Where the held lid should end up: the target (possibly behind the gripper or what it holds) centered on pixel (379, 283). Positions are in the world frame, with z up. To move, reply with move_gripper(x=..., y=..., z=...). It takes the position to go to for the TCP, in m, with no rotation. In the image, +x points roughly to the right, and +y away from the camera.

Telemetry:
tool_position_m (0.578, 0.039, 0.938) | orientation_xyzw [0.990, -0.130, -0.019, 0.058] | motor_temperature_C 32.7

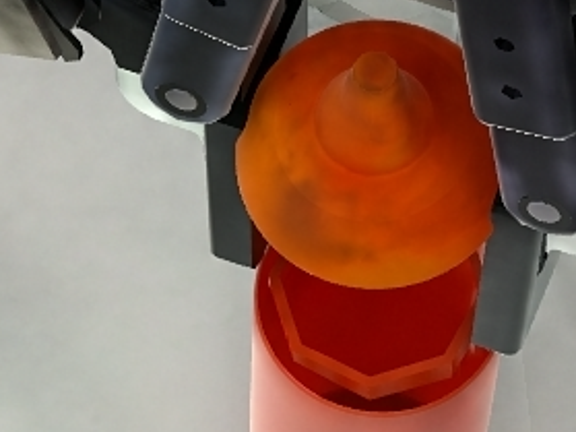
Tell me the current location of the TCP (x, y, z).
(0.578, 0.039, 0.938)
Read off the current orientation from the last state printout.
[0.990, -0.130, -0.019, 0.058]
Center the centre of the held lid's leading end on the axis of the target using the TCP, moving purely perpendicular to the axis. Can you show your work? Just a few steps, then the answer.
Now at (0.578, 0.039, 0.938)
Move by (0.000, -0.003, 0.000)
x: 0.578 + 0.000 = 0.578
y: 0.039 - 0.003 = 0.036
z: 0.938 + 0.000 = 0.938
Answer: move_gripper(x=0.578, y=0.036, z=0.938)
